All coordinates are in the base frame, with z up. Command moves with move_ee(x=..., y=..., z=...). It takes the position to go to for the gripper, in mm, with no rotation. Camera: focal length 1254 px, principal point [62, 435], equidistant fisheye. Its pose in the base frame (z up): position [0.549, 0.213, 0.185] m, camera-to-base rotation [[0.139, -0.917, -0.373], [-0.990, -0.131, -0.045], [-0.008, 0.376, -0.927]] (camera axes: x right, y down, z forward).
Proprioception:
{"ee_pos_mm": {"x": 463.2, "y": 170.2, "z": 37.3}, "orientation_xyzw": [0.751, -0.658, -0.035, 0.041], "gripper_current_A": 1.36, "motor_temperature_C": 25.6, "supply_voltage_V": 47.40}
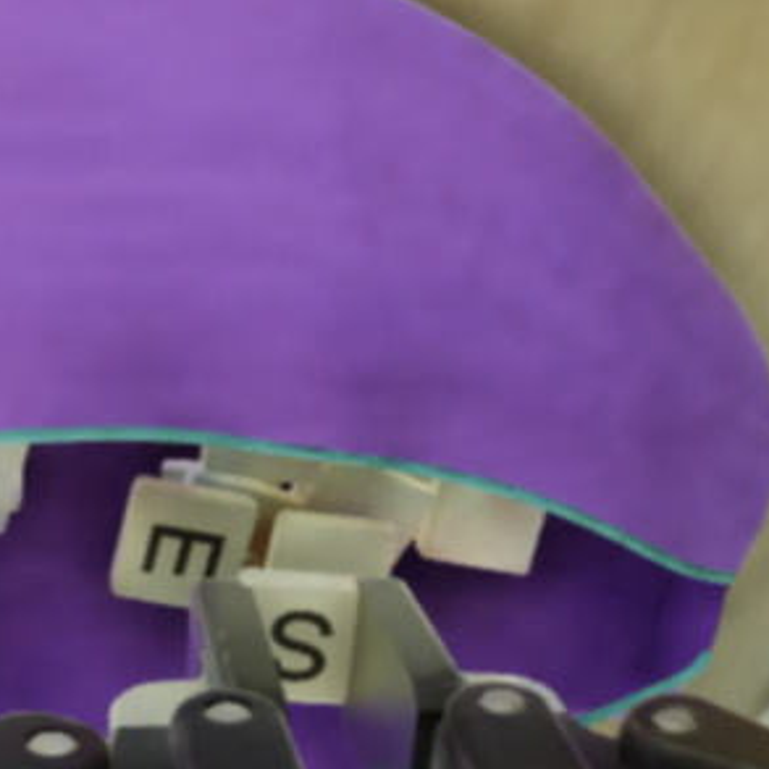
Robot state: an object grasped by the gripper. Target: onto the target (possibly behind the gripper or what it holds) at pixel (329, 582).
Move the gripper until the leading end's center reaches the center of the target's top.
move_ee(x=462.6, y=161.8, z=20.7)
